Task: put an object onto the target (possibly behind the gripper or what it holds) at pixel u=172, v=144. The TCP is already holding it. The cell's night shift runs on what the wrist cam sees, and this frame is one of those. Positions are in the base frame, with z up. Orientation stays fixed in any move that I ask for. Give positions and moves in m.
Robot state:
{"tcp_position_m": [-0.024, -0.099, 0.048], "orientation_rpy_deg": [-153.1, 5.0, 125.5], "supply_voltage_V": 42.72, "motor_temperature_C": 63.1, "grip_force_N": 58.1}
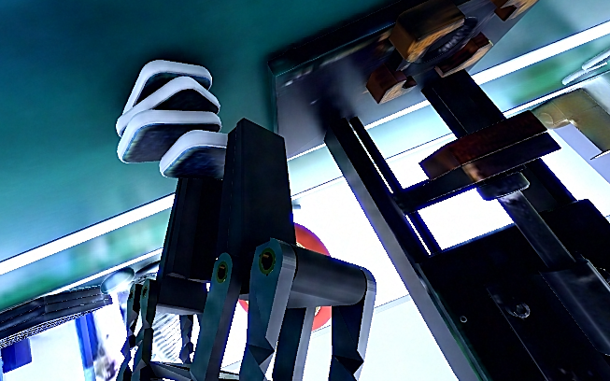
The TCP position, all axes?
[-0.024, -0.099, 0.048]
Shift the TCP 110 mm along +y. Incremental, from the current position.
[0.000, 0.110, 0.000]
